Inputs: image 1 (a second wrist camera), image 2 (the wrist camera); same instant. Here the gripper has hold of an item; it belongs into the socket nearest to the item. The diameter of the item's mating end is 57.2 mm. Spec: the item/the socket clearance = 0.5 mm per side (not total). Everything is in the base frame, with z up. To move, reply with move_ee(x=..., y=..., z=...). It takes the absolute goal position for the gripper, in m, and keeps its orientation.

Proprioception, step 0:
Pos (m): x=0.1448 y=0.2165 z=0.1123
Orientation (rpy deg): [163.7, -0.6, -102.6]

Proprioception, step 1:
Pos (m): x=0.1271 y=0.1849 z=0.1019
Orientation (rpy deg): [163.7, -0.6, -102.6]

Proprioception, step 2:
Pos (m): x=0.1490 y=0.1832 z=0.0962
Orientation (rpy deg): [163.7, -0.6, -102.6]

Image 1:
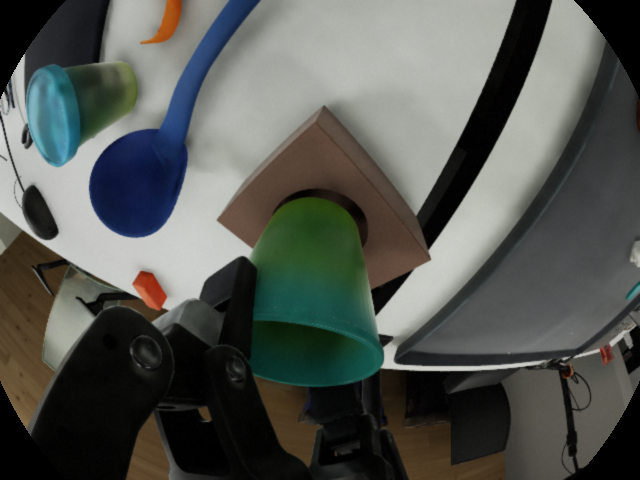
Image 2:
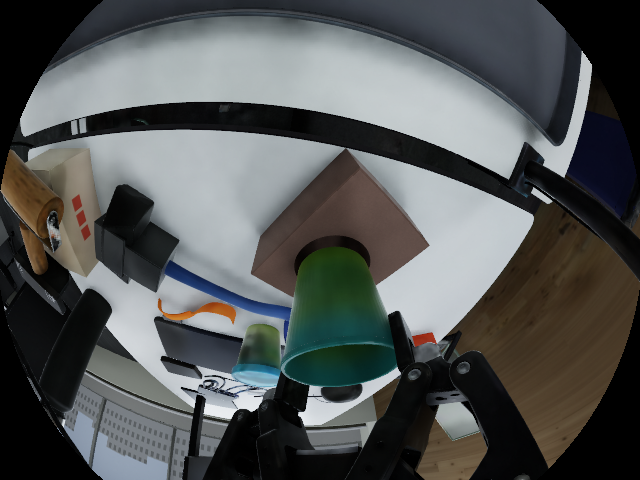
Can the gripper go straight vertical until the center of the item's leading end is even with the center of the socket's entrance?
move_ee(x=0.1490, y=0.1832, z=0.0930)

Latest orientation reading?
[163.7, -0.6, -102.6]
